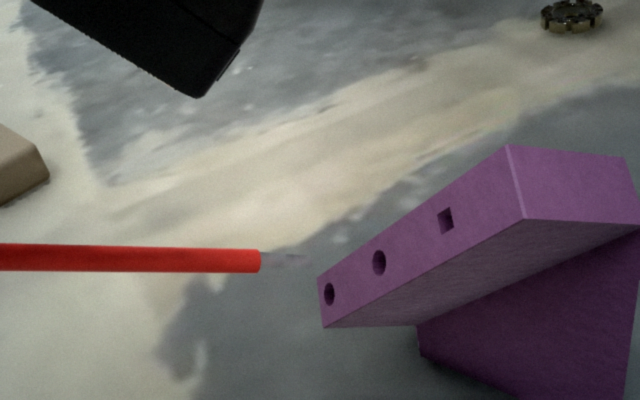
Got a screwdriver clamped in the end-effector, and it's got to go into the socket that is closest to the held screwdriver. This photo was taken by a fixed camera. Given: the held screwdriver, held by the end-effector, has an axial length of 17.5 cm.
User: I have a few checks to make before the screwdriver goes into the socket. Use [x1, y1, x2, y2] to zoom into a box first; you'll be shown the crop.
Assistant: [210, 100, 510, 400]
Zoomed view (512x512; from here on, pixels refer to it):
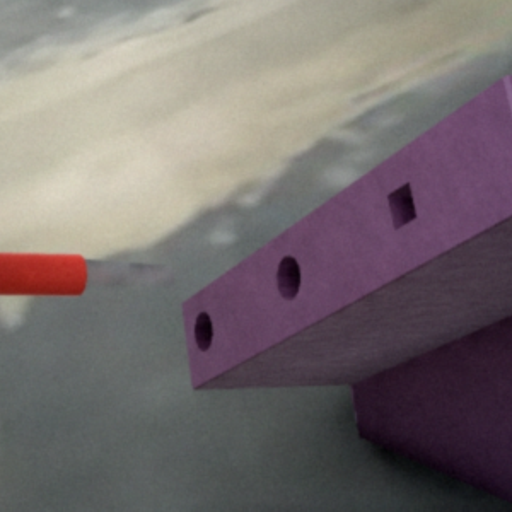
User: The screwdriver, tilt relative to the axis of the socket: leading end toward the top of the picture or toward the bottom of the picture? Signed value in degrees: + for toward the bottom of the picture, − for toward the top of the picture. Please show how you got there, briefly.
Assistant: Leading end at (170, 276)
20 mm back along its center line: (40, 274)
If it were straight, that would be at (41, 275)
The difference has a component of 0.4 px toward the top of the picture
At about 7.12 px/mm, that's 0.4 / 7.12 = 0.1 mm
Its back end leans asin(0.1 / 20) = 0° that way
Answer: 0
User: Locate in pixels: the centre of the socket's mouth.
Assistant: (288, 277)
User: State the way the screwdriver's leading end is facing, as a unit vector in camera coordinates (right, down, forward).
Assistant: [0.91, 0.05, 0.42]
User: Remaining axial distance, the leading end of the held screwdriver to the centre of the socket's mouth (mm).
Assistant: 21.5 mm
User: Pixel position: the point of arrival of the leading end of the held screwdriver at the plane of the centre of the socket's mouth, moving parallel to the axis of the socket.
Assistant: (294, 278)
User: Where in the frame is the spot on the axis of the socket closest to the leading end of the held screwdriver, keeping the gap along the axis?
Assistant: (165, 276)
